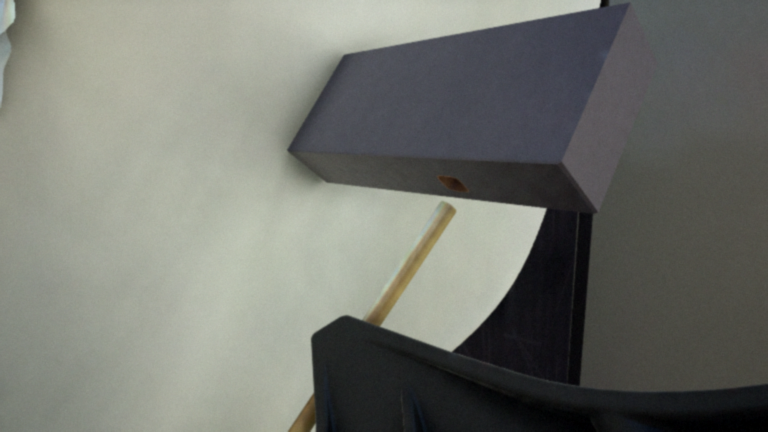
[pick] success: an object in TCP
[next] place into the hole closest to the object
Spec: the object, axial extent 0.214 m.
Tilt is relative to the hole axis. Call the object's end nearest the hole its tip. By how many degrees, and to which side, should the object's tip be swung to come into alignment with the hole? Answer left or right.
7 degrees, left
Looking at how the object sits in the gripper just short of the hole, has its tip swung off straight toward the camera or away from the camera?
Its tip has swung 5° toward the camera.
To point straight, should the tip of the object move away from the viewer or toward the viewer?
away
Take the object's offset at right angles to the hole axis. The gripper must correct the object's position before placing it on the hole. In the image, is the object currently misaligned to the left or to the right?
To the right
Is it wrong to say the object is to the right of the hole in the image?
No
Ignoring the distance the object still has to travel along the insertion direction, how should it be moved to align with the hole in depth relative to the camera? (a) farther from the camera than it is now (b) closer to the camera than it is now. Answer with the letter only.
b
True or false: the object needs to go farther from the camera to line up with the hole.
False
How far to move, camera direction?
1.9 mm toward the camera.
